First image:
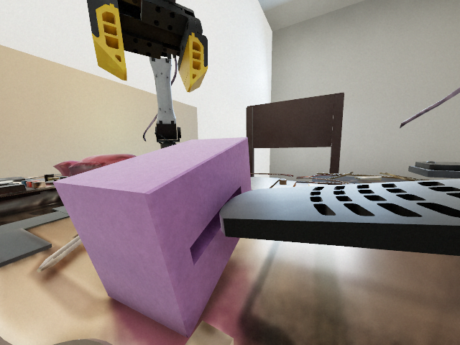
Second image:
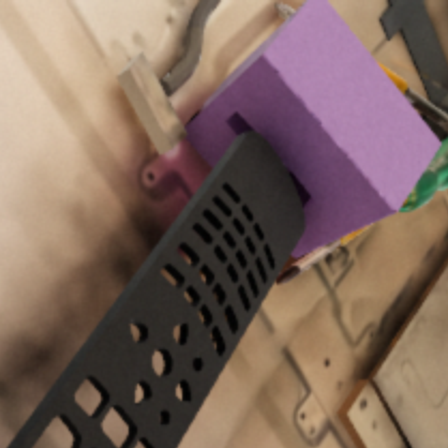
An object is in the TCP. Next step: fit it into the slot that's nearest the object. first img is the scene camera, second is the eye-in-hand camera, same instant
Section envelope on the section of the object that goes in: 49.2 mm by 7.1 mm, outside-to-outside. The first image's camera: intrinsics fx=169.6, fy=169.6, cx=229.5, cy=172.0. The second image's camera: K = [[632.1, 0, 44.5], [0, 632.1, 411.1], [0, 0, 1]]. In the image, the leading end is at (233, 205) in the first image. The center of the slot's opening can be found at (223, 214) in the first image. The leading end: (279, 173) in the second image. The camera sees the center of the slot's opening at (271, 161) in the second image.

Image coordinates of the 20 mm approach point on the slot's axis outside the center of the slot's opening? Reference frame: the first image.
(265, 221)
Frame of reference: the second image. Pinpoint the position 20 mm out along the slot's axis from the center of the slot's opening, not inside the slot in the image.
(247, 191)
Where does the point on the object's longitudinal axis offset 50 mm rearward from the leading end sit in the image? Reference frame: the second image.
(231, 247)
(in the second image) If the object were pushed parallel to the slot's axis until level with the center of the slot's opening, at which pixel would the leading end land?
(283, 168)
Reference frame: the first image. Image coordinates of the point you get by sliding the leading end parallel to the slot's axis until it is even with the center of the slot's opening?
(227, 204)
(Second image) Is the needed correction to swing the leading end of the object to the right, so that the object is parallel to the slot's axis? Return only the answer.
Yes
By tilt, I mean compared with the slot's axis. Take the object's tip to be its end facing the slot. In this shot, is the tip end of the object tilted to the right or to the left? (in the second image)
It's tilted to the left.
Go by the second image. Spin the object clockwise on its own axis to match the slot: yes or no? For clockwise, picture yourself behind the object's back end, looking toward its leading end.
No
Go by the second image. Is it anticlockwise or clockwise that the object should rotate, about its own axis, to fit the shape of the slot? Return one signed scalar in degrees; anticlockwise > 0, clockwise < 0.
13
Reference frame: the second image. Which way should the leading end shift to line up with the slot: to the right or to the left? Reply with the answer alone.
Left
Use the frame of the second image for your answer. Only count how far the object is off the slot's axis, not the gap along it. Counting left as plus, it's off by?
-5.9 mm
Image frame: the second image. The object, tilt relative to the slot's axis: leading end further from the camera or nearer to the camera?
Further
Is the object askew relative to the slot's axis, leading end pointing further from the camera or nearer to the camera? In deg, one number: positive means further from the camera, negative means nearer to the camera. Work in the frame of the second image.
7
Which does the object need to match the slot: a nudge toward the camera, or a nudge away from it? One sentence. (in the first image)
It needs a nudge toward the camera.
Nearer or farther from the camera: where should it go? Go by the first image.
nearer
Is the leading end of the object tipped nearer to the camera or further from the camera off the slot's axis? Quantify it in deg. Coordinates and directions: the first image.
Further, 4 degrees
